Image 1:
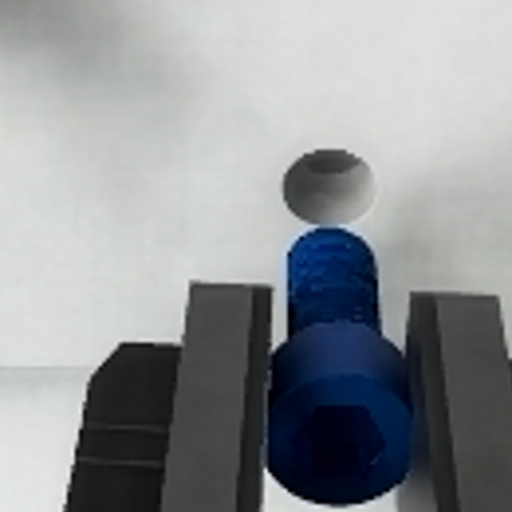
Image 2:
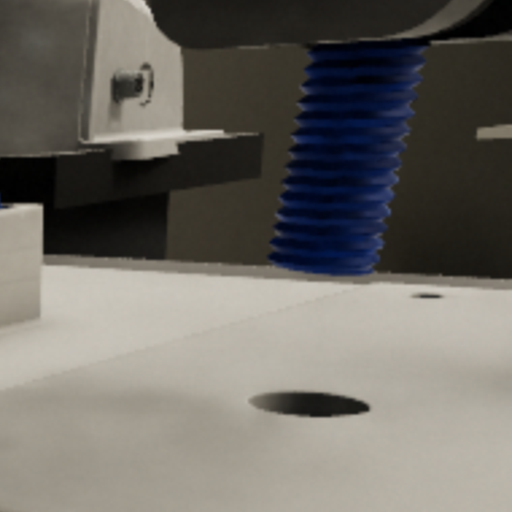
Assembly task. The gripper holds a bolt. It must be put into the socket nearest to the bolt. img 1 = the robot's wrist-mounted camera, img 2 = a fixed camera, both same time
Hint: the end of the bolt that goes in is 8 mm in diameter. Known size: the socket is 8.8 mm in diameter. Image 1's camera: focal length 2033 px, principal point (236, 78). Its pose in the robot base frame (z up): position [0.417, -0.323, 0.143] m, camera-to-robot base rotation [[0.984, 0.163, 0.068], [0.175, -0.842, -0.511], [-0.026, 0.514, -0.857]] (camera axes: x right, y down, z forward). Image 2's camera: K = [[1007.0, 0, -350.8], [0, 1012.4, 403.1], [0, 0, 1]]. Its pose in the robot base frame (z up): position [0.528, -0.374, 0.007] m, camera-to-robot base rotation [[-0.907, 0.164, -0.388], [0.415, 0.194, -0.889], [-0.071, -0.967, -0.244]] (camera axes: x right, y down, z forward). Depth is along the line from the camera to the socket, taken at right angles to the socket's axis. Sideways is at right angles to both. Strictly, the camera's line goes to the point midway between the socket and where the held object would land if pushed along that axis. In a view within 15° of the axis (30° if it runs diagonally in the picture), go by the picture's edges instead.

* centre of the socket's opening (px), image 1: (330, 189)
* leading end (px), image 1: (331, 263)
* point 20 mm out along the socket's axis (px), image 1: (333, 318)
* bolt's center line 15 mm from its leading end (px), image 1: (335, 352)
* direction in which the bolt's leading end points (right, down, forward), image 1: [0.02, -0.41, 0.91]
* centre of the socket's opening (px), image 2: (307, 402)
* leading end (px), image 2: (319, 266)
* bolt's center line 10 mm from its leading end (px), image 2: (346, 145)
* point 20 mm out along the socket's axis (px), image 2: (328, 169)
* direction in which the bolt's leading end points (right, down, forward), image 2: [0.01, 0.94, 0.34]
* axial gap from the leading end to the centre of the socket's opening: 12.0 mm
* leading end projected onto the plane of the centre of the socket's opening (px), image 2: (307, 402)
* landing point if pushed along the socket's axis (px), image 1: (329, 189)
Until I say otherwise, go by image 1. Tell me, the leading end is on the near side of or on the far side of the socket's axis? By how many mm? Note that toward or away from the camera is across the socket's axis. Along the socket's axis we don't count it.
0.0 mm
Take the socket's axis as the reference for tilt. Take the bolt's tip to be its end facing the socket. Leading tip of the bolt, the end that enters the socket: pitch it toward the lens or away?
Toward the lens
